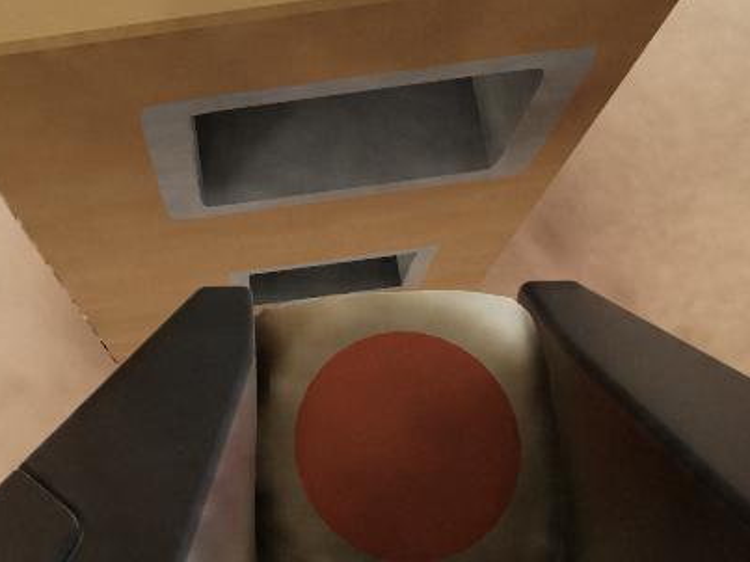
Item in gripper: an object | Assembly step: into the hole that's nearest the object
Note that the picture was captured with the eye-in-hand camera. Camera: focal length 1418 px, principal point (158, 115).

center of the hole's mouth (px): (356, 144)
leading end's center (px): (382, 311)
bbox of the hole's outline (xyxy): [184, 65, 550, 208]
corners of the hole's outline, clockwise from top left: (184, 115), (550, 65), (494, 168), (201, 208)
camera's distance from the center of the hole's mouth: 11.6 cm
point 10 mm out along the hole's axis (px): (376, 265)
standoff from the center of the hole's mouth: 14 mm
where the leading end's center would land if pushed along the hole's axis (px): (352, 135)
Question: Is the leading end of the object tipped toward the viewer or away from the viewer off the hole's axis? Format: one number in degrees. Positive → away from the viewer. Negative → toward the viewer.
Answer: -1
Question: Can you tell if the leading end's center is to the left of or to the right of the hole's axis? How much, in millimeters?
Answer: 0 mm
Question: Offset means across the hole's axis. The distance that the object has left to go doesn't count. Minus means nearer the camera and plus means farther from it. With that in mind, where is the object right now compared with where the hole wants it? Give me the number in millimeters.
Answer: -3 mm
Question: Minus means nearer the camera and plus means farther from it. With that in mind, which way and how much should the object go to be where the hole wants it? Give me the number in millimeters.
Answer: +3 mm
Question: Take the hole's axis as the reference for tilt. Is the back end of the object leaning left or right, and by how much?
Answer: Left, 5°
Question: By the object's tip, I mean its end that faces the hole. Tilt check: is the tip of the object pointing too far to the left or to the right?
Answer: right
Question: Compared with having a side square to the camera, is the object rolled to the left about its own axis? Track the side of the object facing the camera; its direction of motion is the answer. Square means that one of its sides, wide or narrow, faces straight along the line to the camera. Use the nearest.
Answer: no
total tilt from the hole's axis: 5 degrees
